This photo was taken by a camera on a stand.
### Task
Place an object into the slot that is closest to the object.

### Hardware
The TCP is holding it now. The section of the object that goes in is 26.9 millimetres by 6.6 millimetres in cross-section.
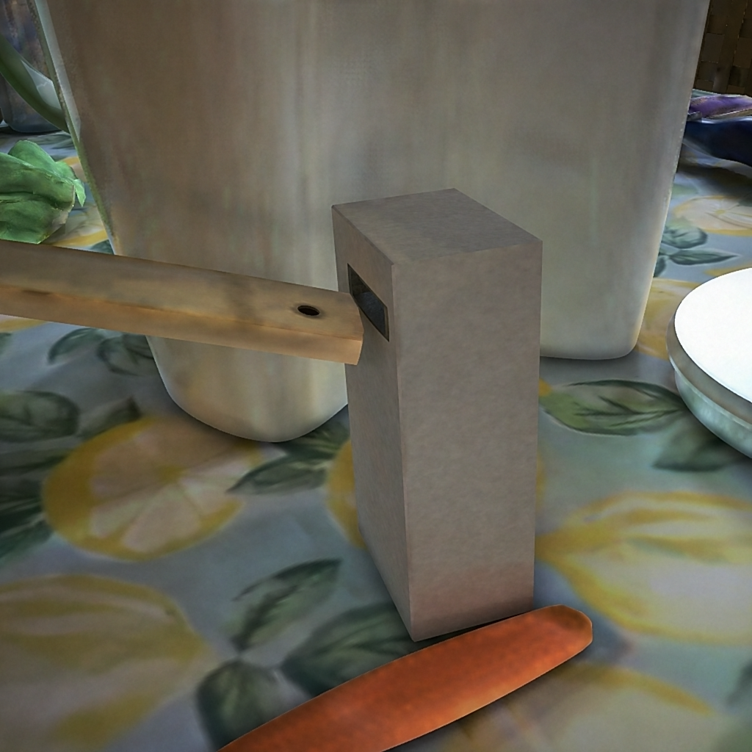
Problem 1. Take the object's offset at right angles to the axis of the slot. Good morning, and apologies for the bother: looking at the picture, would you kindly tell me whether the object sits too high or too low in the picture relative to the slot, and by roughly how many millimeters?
Too low, by 6 mm
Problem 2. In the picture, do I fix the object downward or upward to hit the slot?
Fix it upward in the picture.
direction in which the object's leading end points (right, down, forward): [0.96, 0.14, 0.23]
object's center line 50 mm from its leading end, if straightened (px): (140, 367)
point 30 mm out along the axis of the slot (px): (239, 323)
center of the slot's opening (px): (367, 301)
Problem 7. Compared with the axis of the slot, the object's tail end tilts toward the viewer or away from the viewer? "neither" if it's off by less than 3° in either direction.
neither
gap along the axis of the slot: 3 mm
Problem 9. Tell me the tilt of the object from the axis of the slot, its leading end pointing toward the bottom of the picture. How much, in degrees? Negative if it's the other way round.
18.3
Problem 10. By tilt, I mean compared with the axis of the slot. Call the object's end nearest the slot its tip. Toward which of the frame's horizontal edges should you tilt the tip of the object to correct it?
Toward the top edge
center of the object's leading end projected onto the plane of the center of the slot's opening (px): (371, 327)
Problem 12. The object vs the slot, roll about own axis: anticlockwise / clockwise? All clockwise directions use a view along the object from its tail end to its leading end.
clockwise
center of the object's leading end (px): (360, 329)
